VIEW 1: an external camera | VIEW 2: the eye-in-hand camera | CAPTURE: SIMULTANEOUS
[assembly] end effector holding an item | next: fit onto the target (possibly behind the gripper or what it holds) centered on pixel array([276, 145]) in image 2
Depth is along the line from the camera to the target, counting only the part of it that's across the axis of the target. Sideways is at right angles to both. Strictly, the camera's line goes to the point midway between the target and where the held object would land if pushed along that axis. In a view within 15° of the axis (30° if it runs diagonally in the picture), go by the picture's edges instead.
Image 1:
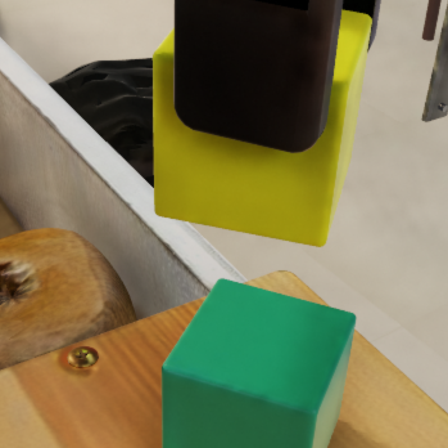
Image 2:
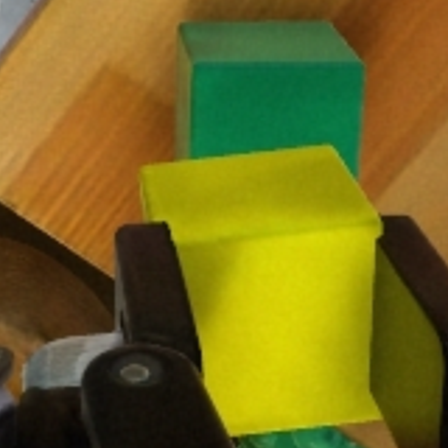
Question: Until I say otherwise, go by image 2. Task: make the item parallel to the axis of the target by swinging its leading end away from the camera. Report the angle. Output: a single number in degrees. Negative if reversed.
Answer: 0

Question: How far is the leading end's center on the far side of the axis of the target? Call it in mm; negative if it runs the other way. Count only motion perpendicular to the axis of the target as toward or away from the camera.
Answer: 2.2

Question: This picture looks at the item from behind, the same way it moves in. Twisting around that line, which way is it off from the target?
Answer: Counterclockwise.

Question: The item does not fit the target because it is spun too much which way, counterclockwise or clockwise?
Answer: counterclockwise

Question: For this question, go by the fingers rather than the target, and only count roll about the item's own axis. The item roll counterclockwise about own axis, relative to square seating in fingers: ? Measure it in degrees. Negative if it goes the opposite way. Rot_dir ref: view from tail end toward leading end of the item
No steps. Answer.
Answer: 5

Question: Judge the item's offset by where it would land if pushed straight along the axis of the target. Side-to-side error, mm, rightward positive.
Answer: -10.8 mm

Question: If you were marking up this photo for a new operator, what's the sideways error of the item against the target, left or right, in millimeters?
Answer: Left, 10.8 mm
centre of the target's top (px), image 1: (263, 337)
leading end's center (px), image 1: (257, 188)
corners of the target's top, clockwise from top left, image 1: (219, 275), (357, 312), (316, 412), (160, 366)
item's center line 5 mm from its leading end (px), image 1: (259, 163)
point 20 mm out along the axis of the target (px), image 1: (271, 250)
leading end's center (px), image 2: (242, 242)
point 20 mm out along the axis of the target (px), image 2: (297, 190)
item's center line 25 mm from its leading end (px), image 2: (271, 320)
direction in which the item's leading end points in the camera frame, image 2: [-0.02, -0.28, 0.96]
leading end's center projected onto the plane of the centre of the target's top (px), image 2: (221, 179)
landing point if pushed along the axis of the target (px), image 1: (249, 300)
